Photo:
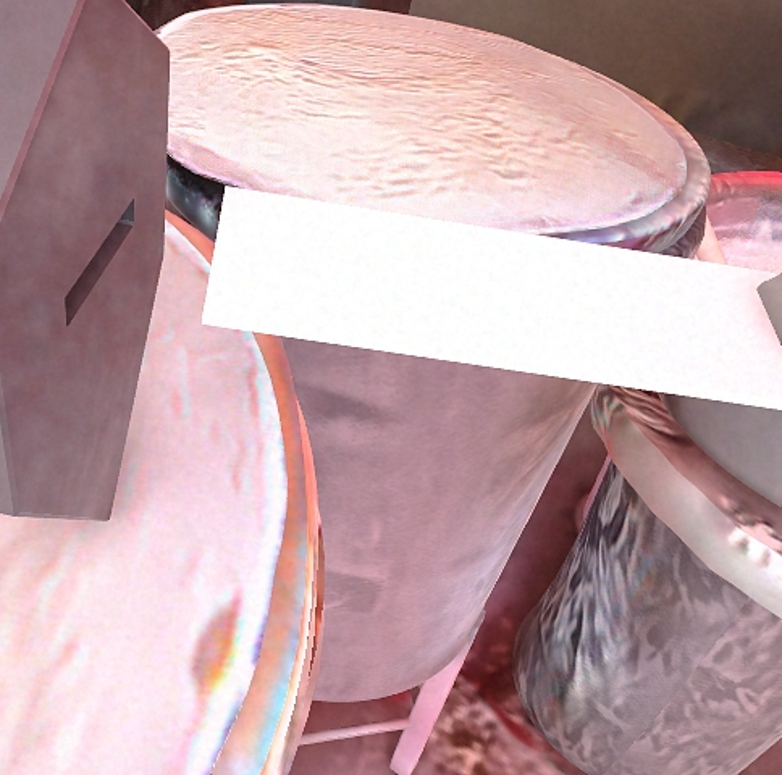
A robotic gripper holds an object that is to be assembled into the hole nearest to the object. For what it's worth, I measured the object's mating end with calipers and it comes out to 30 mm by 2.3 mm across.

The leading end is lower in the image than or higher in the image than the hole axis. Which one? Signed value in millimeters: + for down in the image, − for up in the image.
-5
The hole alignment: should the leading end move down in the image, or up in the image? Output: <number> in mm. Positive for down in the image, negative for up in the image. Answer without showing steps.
5
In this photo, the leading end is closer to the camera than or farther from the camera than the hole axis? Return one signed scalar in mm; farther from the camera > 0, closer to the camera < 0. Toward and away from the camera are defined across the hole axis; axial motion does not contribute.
-8
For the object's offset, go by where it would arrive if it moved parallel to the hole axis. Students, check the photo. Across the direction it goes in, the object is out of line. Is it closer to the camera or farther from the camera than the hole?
Closer
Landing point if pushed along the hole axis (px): [92, 225]
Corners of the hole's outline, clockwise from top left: [134, 197], [134, 224], [66, 328], [64, 298]
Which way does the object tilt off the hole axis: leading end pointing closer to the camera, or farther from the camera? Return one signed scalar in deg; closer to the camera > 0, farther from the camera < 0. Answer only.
8
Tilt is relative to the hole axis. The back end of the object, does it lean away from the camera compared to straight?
Yes
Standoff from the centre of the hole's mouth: 20 mm
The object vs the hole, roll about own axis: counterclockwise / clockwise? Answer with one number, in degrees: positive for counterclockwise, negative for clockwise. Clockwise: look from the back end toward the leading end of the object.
10
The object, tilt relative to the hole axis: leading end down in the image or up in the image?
Down
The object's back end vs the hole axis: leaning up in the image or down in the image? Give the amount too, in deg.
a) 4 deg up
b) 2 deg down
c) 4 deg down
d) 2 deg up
d
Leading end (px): [214, 250]
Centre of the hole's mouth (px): [103, 257]
